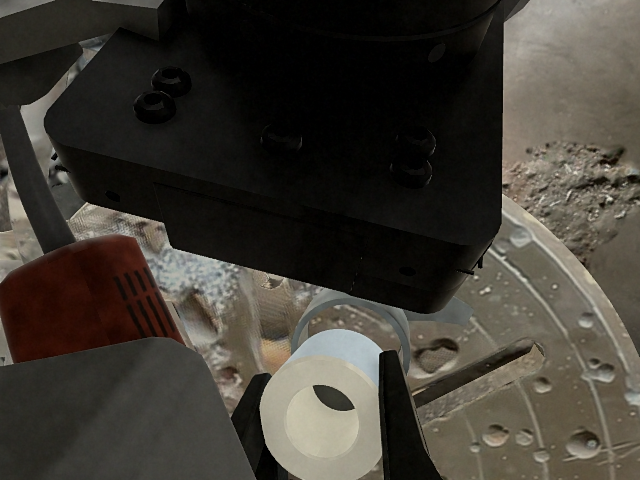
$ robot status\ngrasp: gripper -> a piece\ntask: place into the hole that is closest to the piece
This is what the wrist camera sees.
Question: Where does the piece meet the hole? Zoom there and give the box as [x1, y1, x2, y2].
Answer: [250, 270, 460, 480]
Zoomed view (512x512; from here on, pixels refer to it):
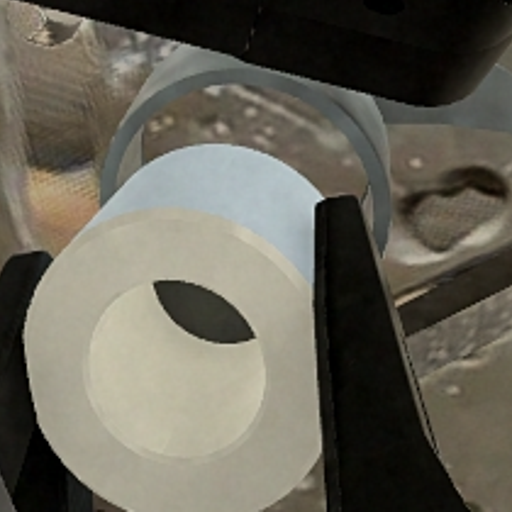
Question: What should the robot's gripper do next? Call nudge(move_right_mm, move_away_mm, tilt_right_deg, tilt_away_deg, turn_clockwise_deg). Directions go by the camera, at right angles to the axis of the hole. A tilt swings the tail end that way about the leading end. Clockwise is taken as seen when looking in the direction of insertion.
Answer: nudge(0.5, -7.5, 4, 6, 0)
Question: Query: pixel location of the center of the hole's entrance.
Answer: (241, 209)
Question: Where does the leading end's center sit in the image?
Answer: (222, 269)
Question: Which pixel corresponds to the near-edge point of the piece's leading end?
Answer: (254, 147)
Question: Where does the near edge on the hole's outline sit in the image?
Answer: (272, 88)
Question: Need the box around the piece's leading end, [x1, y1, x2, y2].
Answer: [98, 142, 352, 396]
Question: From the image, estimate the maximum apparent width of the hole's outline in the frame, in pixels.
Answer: 262 px
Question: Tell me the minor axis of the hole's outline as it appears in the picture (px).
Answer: 241 px
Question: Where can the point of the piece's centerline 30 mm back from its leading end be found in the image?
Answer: (178, 363)
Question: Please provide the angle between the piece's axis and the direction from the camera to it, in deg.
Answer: 21 deg
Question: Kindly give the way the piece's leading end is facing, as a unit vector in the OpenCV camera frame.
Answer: [0.20, -0.04, 0.98]
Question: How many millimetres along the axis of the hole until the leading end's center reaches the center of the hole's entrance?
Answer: 3.5 mm
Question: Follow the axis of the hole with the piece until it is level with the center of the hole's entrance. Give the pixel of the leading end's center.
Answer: (225, 258)
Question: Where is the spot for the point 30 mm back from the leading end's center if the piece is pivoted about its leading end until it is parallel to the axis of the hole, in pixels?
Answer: (190, 396)
